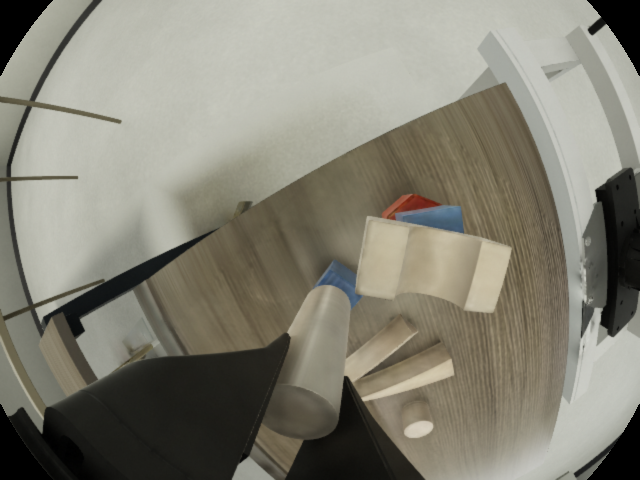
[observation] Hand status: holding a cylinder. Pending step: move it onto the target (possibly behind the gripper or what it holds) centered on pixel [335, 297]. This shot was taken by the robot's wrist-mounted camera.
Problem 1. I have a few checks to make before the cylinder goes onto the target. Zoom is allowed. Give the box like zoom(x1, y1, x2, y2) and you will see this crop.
zoom(230, 240, 430, 440)
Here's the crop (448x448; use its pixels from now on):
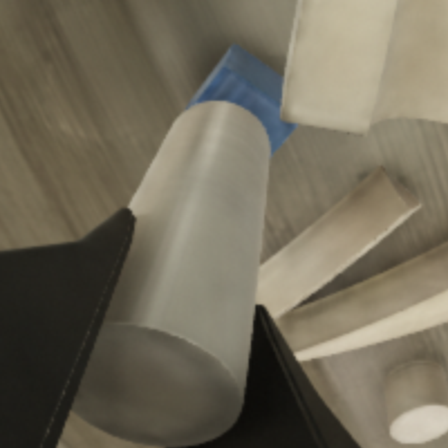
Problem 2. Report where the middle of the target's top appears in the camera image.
(235, 128)
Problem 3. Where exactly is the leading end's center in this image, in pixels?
(218, 148)
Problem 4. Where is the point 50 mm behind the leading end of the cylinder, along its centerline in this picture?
(187, 250)
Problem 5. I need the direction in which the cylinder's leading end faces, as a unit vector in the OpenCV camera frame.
[0.15, -0.16, 0.98]
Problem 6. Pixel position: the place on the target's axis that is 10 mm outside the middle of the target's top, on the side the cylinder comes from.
(231, 141)
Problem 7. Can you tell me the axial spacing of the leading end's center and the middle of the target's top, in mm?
13.9 mm
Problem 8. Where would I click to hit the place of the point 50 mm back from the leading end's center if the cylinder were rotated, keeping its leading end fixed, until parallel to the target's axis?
(184, 248)
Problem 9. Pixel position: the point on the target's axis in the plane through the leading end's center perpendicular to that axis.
(230, 147)
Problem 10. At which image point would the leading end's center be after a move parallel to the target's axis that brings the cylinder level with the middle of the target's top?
(224, 130)
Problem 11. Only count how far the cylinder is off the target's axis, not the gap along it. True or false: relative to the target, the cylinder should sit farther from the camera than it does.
False
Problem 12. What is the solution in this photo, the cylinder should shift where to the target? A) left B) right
B
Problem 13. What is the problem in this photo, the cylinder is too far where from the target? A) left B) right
A
